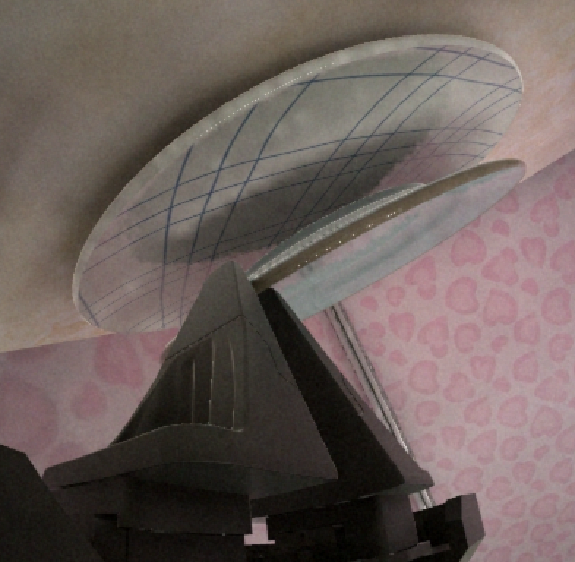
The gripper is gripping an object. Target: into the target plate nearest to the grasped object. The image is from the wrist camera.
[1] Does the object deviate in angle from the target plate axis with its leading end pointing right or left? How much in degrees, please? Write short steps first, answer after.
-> Leading end at (332,246)
20 mm back along its center line: (349,277)
If it were straight, that would be at (349,277)
The difference has a component of 0.3 px right
At about 1.77 px/mm, that's 0.3 / 1.77 = 0.2 mm
Its tail end leans asin(0.2 / 20) = 1° that way, so its leading end points left
So: left, 1 degree

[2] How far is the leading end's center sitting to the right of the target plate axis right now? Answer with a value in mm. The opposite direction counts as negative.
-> 0.9

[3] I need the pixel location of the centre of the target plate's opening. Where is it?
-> (321,229)

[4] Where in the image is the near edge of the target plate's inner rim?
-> (251,111)

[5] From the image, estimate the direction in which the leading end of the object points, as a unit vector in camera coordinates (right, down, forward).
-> [-0.45, -0.87, 0.19]

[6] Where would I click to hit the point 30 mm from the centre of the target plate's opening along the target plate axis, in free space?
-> (348,279)

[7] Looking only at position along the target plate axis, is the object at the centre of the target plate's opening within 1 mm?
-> no

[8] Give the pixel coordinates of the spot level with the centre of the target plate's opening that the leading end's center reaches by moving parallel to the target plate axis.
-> (326,235)
